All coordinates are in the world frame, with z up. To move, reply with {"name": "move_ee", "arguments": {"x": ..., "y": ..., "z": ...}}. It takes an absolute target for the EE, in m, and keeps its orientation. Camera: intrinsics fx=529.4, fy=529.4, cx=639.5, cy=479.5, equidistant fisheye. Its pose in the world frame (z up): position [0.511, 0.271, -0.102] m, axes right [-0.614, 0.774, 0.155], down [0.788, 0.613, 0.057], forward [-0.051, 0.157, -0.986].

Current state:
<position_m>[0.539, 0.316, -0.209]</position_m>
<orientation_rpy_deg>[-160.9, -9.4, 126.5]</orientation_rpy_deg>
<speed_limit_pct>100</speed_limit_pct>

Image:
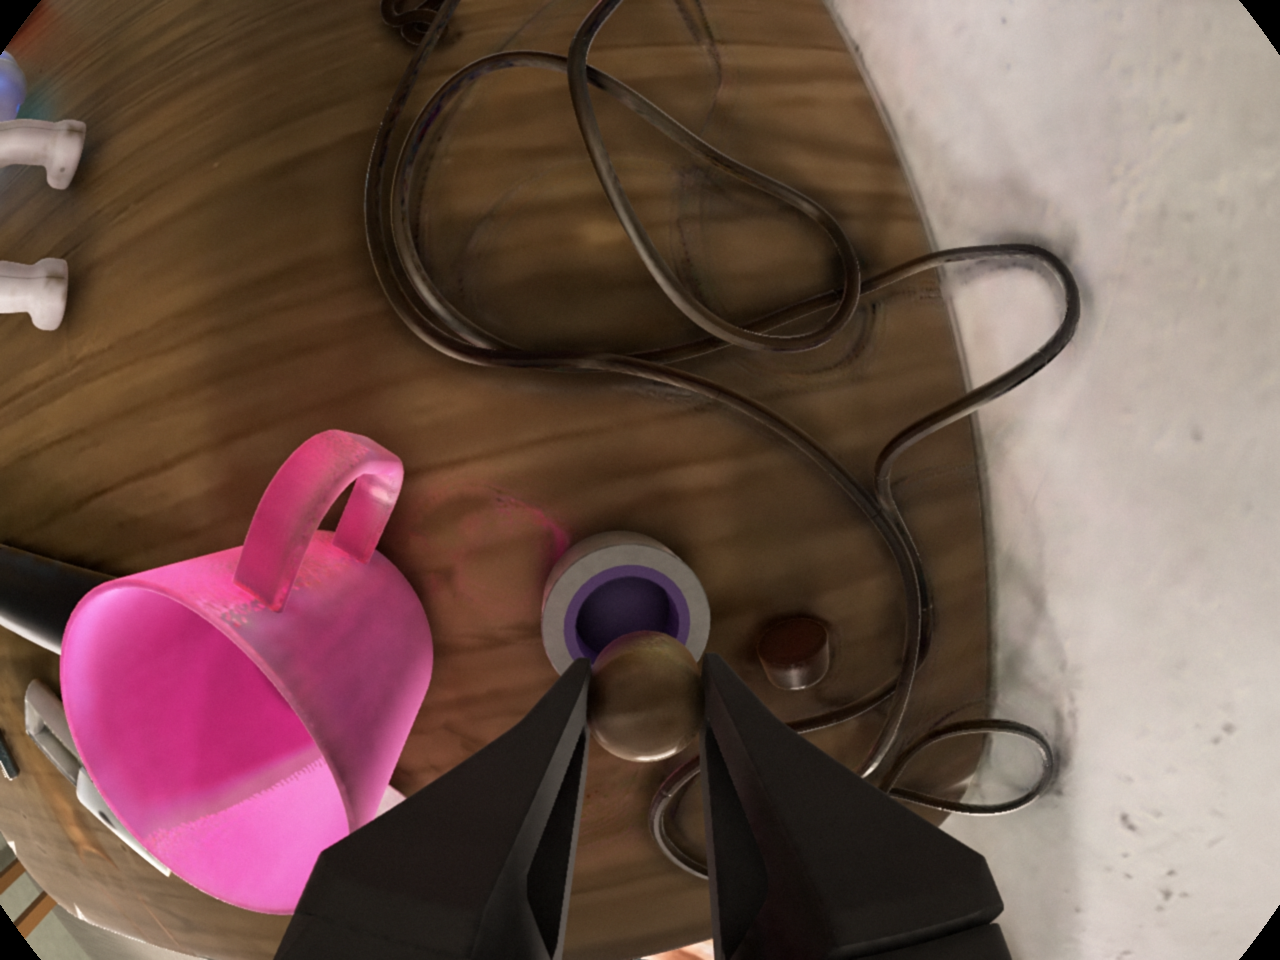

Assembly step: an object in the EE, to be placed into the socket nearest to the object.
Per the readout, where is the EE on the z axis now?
-0.209
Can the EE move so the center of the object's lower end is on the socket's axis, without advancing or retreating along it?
{"name": "move_ee", "arguments": {"x": 0.537, "y": 0.315, "z": -0.209}}
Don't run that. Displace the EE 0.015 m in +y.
{"name": "move_ee", "arguments": {"x": 0.539, "y": 0.331, "z": -0.209}}
